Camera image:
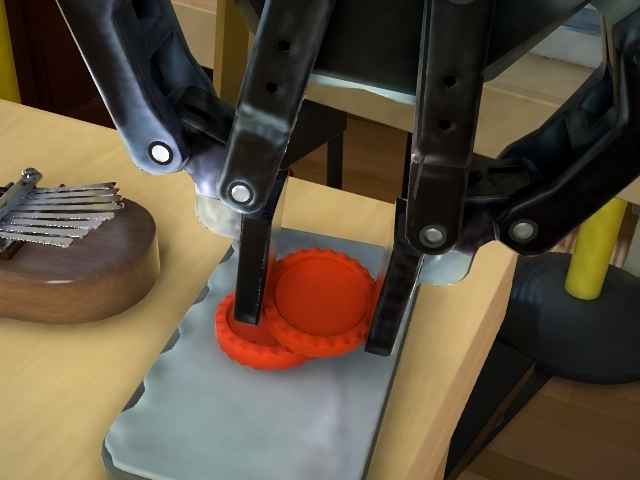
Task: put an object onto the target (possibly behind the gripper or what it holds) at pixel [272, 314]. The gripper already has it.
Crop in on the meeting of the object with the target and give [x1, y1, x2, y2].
[140, 150, 470, 480]
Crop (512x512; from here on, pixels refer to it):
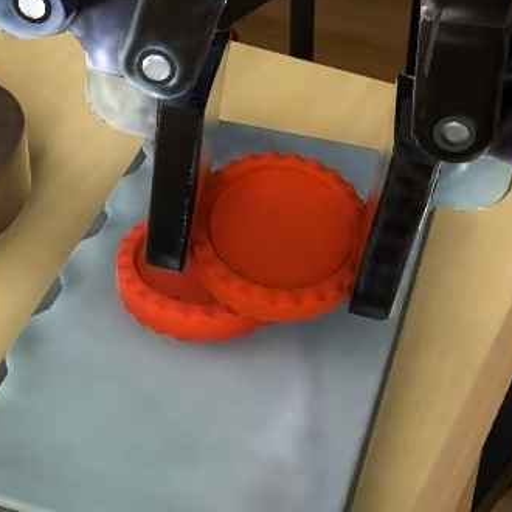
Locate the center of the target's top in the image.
[205, 254]
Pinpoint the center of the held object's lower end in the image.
[277, 243]
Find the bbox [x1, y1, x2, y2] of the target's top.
[116, 201, 293, 314]
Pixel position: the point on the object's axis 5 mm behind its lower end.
[280, 228]
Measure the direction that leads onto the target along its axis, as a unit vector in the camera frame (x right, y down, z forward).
[-0.03, 0.83, 0.56]
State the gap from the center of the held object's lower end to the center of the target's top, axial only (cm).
0.53 cm
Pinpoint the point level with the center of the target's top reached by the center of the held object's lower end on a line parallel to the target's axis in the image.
[276, 267]
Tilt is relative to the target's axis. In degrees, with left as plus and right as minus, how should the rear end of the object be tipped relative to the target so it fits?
+4.7°
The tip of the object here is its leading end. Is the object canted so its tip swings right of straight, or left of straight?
Left
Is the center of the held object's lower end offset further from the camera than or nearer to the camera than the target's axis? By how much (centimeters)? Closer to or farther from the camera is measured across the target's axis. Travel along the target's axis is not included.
Nearer, 0.33 cm
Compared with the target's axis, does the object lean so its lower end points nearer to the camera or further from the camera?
Further
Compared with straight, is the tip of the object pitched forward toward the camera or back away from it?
The tip is pitched back away from the camera.
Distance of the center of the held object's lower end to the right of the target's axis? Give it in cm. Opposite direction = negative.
1.27
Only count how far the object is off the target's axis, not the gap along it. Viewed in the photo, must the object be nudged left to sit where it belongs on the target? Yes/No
Yes
